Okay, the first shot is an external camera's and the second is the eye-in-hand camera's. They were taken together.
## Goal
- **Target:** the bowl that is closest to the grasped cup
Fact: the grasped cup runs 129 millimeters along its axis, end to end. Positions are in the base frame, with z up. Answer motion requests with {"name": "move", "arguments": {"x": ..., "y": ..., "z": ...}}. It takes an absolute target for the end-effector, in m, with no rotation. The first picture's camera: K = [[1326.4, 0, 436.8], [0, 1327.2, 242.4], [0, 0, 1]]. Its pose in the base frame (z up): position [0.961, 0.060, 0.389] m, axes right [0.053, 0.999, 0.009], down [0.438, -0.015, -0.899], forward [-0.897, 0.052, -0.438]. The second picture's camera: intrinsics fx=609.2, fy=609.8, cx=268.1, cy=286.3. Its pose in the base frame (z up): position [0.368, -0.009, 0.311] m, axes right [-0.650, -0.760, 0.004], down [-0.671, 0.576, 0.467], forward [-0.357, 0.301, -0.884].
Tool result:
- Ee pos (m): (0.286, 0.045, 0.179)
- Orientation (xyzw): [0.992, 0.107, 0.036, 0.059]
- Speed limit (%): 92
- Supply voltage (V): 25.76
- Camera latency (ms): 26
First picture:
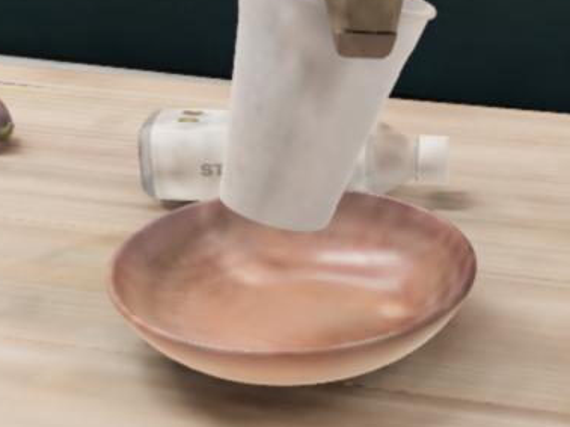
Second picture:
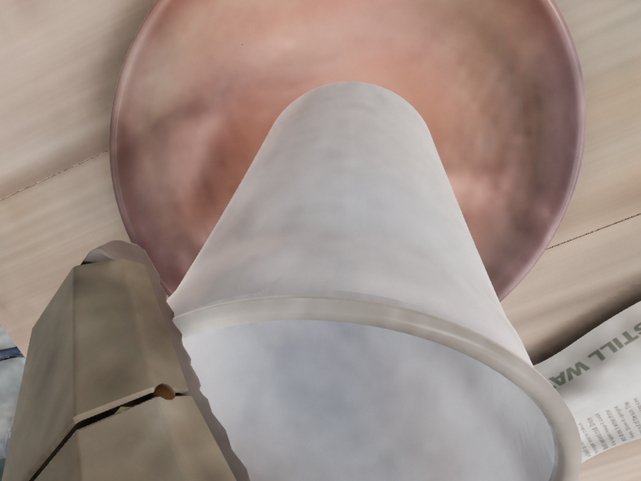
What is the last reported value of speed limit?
92%

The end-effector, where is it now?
(0.286, 0.045, 0.179)

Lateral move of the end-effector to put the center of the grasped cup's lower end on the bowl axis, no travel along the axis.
{"name": "move", "arguments": {"x": 0.269, "y": 0.053, "z": 0.179}}

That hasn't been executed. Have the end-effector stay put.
{"name": "move", "arguments": {"x": 0.286, "y": 0.045, "z": 0.179}}
